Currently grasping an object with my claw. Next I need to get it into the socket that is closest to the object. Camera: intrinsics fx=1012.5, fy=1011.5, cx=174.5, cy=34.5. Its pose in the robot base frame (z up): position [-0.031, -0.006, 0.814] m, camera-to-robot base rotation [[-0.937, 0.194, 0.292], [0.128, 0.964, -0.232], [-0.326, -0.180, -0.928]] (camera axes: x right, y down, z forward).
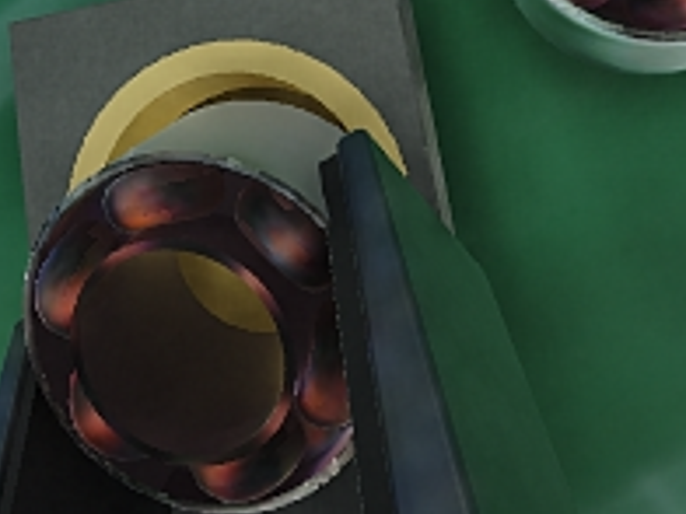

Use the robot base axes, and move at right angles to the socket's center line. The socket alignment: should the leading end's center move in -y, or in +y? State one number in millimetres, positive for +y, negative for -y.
-6

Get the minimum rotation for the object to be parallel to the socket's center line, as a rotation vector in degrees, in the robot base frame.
[18, -3, 0]

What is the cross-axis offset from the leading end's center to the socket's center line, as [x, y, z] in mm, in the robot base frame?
[5.6, -5.5, 0.0]

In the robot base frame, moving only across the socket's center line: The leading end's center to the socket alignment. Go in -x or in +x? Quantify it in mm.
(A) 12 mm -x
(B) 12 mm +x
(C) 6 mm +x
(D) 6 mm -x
C

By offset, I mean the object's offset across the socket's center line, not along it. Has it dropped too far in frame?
Yes

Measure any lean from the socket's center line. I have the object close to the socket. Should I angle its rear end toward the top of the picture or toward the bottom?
Top

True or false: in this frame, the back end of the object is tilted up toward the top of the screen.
False

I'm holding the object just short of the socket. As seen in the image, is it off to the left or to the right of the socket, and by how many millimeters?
To the right, 6 mm

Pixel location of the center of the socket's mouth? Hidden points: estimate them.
(230, 216)

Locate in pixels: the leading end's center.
(258, 248)

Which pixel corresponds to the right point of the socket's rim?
(378, 216)

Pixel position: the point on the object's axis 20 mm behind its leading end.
(220, 298)

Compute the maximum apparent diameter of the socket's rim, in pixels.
299

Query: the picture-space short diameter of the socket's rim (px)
282

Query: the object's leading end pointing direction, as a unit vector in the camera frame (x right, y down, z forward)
[0.32, -0.13, 0.94]

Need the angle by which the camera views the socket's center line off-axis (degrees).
16

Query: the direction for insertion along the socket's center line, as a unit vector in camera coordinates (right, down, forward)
[0.33, 0.18, 0.93]

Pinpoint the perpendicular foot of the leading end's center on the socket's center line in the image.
(217, 216)

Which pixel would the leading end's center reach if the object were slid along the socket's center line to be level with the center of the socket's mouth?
(269, 247)
